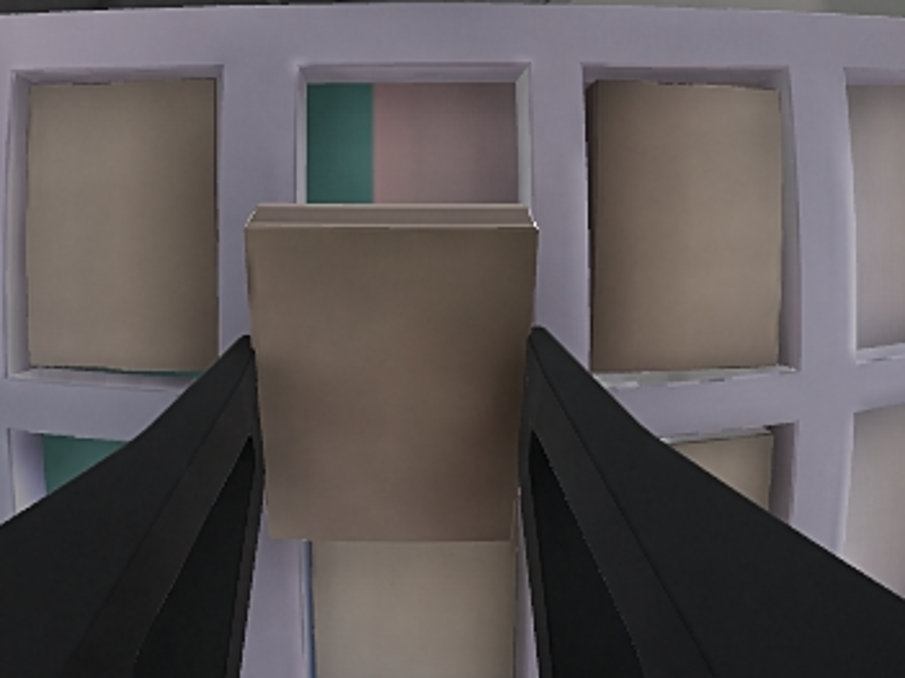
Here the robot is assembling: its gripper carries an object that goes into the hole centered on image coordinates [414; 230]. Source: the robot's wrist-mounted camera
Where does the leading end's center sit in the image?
(391, 369)
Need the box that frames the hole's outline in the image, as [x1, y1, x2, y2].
[296, 64, 534, 396]
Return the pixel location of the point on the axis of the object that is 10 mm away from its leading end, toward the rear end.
(390, 405)
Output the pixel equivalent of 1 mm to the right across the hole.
6.0
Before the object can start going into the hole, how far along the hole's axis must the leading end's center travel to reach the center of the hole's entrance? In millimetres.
Can't tell exactly from nearly end-on: probably 13 to 27 mm. A look from the side would help.
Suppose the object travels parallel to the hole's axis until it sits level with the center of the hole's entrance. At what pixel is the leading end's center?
(391, 356)
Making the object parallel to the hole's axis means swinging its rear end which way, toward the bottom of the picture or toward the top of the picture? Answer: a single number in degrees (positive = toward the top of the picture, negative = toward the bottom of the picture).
+21
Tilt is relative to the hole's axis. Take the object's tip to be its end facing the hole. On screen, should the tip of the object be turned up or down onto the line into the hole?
down
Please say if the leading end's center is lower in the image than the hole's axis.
Yes
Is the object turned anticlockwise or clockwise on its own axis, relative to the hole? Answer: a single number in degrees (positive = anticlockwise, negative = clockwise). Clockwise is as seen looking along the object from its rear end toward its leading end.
-1
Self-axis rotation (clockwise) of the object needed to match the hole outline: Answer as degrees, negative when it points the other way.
-1
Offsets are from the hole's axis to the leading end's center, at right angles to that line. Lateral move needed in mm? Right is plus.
3.9 mm
